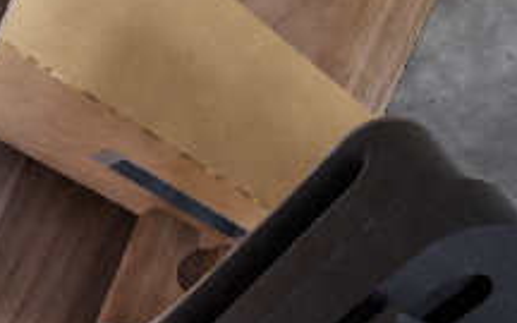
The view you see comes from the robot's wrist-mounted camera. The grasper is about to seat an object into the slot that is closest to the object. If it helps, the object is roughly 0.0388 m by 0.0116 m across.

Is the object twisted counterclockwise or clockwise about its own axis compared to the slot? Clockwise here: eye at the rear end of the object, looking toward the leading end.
Counterclockwise
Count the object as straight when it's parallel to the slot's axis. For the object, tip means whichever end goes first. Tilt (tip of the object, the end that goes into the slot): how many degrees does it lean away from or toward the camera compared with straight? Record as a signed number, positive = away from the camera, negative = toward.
2°
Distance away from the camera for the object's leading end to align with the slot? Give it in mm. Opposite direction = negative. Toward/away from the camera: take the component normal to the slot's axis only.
-18.0
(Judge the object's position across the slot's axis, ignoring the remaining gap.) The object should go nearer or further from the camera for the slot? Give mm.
Nearer, 18.0 mm.
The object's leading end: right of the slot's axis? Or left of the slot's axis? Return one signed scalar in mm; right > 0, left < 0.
+9.7
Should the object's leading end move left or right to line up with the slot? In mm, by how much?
9.7 mm left
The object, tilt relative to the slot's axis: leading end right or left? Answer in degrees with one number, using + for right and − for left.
-1
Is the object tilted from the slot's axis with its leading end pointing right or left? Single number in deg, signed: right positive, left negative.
-1
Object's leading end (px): (205, 238)
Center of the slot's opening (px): (182, 201)
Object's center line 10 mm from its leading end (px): (193, 270)
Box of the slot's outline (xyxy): [106, 158, 253, 236]
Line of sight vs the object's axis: 75°
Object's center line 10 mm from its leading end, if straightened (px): (192, 270)
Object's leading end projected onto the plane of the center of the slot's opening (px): (208, 232)
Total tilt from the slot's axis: 2°
